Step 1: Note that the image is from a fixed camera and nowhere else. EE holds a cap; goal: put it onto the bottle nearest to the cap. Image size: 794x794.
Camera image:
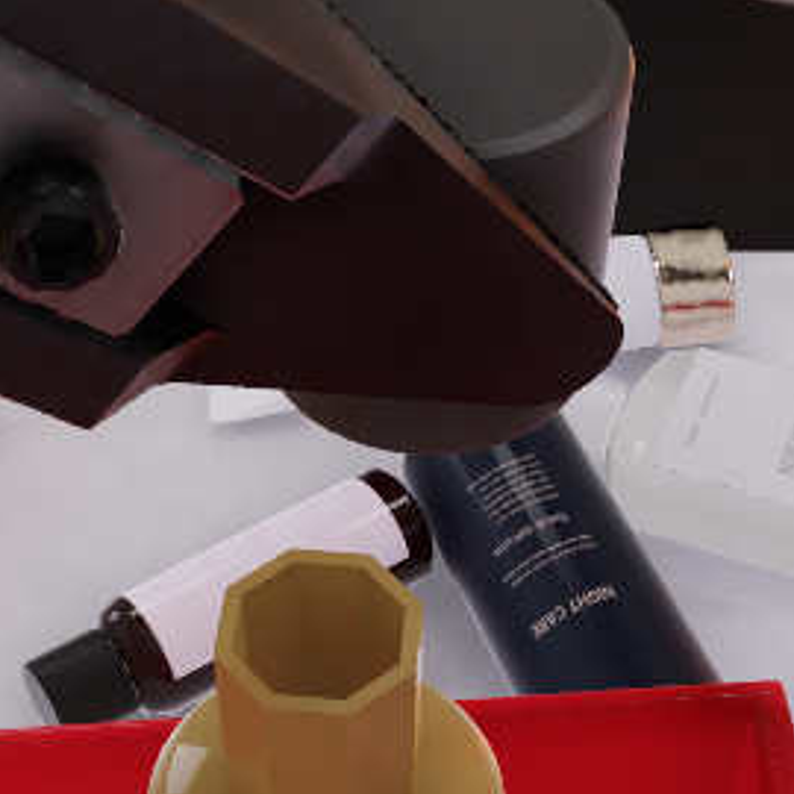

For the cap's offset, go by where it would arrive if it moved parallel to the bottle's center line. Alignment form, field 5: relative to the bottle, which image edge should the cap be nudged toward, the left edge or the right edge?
Left edge
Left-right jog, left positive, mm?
7.9 mm
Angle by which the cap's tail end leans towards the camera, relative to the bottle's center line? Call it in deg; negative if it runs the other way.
-1
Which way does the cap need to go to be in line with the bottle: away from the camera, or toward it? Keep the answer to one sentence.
It needs to go away from the camera.
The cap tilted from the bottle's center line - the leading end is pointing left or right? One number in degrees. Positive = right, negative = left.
-1
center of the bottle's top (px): (317, 628)
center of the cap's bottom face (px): (425, 342)
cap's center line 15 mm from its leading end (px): (434, 156)
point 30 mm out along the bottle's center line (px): (307, 360)
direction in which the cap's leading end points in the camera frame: [0.01, 0.64, 0.77]
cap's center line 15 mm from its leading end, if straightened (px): (431, 159)
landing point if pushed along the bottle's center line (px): (416, 639)
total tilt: 1 degree
